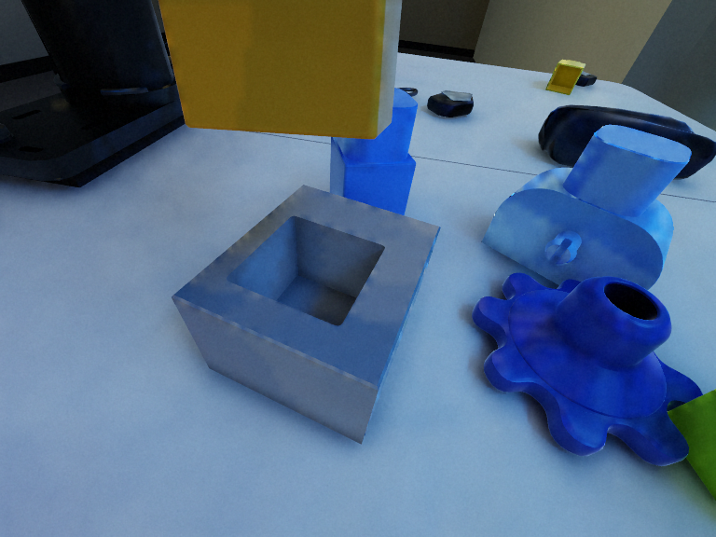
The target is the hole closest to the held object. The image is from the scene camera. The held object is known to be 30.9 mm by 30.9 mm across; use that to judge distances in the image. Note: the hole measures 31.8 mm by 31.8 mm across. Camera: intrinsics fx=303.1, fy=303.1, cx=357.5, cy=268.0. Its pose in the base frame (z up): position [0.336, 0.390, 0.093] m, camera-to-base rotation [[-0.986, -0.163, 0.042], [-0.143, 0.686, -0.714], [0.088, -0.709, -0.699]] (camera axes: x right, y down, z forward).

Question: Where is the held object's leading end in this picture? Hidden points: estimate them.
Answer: [307, 125]

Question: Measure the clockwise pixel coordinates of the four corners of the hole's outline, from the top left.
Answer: [223, 279], [292, 215], [386, 246], [340, 327]

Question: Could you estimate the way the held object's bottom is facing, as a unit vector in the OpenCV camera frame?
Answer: [-0.04, 0.87, 0.50]

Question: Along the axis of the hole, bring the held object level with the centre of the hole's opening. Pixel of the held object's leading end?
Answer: [310, 256]

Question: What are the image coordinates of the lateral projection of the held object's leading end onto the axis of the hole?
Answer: [309, 129]

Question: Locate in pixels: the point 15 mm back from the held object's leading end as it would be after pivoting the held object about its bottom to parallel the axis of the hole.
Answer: [304, 28]

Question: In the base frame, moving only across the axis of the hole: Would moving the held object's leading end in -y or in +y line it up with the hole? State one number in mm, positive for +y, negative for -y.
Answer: 2

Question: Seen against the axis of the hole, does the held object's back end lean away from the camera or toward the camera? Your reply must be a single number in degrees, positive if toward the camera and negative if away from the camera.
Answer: -15

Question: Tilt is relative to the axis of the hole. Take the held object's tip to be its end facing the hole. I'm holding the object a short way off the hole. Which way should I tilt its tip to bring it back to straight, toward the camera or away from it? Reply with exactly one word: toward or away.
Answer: away

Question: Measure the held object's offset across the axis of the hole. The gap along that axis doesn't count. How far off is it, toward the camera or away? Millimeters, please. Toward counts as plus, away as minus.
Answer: -2 mm

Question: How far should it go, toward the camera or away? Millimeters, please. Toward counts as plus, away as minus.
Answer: +2 mm

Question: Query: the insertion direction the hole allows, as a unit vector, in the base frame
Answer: [0.00, 0.00, -1.00]

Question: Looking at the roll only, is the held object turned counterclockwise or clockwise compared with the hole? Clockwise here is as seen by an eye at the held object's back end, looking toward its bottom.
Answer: counterclockwise

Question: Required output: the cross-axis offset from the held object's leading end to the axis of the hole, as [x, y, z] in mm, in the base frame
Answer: [-0.8, 1.7, 0.0]

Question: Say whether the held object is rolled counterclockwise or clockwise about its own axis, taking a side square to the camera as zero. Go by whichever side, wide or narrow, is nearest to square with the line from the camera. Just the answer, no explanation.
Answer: clockwise

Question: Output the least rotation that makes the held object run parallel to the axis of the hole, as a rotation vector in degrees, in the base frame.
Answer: [-14, -5, 0]
